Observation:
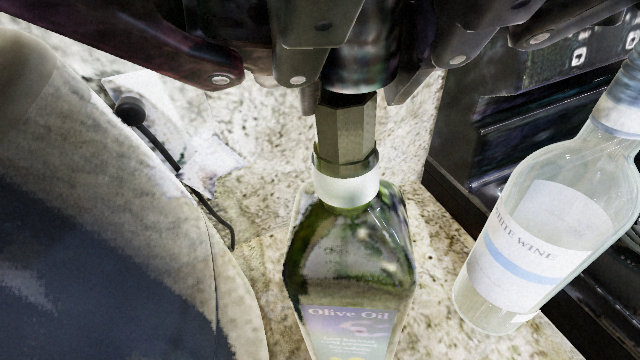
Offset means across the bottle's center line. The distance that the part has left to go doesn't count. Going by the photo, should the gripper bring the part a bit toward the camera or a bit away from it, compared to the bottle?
A bit toward the camera, 1.8 mm.

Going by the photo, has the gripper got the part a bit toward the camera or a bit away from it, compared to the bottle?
A bit away from the camera, 1.8 mm.

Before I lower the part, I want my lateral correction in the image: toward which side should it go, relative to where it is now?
The left.

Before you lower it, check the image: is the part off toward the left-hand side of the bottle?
No

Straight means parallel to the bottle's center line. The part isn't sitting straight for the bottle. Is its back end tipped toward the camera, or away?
Toward
